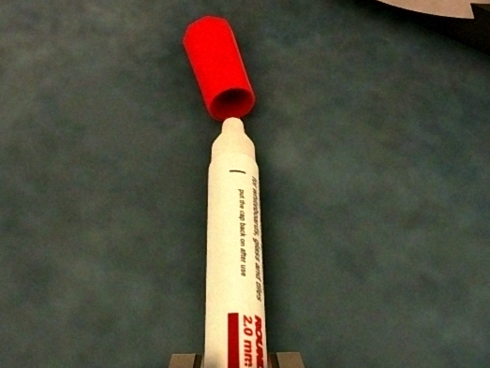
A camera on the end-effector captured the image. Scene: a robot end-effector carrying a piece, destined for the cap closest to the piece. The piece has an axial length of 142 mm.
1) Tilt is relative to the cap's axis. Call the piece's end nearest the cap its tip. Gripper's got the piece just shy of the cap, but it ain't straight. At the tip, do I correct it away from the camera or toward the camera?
Toward
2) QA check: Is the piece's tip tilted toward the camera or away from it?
The tip is tilted 12° away from the camera.
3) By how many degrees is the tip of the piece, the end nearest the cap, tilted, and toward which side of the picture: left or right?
12° to the right
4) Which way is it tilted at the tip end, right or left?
right
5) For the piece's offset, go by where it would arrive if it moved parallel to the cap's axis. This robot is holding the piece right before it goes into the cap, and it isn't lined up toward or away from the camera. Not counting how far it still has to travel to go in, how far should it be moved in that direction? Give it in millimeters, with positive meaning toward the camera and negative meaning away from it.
+2.3 mm
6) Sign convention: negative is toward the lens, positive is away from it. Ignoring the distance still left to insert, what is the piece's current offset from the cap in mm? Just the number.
2.3
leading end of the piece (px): (232, 113)
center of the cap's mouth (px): (231, 104)
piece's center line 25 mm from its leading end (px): (233, 167)
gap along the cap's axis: 1.5 mm
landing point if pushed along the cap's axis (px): (231, 109)
